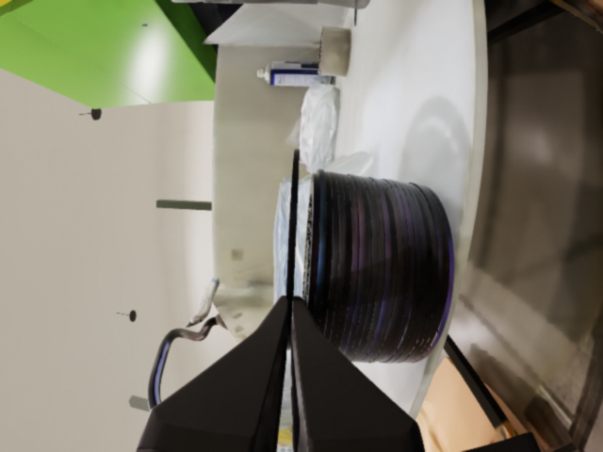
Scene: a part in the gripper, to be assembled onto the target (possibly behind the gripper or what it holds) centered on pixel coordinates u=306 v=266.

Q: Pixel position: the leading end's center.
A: (295, 249)
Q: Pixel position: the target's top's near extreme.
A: (310, 270)
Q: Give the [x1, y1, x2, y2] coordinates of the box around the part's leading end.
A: [291, 149, 299, 350]
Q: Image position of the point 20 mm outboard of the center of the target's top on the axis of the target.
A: (269, 264)
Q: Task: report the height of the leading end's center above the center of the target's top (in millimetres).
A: 6.3 mm
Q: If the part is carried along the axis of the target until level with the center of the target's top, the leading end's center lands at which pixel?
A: (307, 250)
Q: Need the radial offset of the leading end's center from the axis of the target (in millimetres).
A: 13.5 mm
